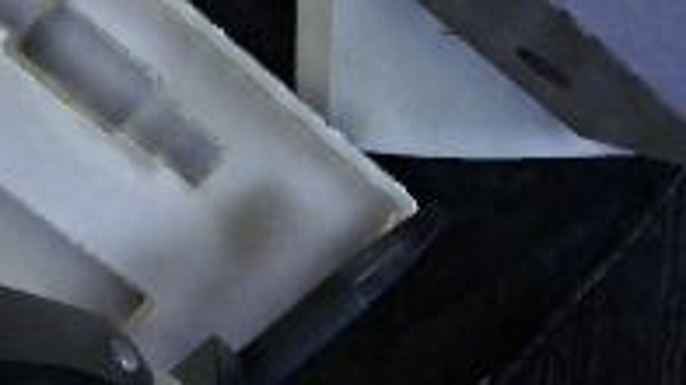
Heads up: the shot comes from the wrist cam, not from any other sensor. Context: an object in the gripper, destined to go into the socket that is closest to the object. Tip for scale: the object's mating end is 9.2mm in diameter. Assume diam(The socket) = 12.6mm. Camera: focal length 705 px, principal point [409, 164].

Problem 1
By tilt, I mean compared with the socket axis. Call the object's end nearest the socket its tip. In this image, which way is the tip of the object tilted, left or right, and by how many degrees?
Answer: Right, 13 degrees
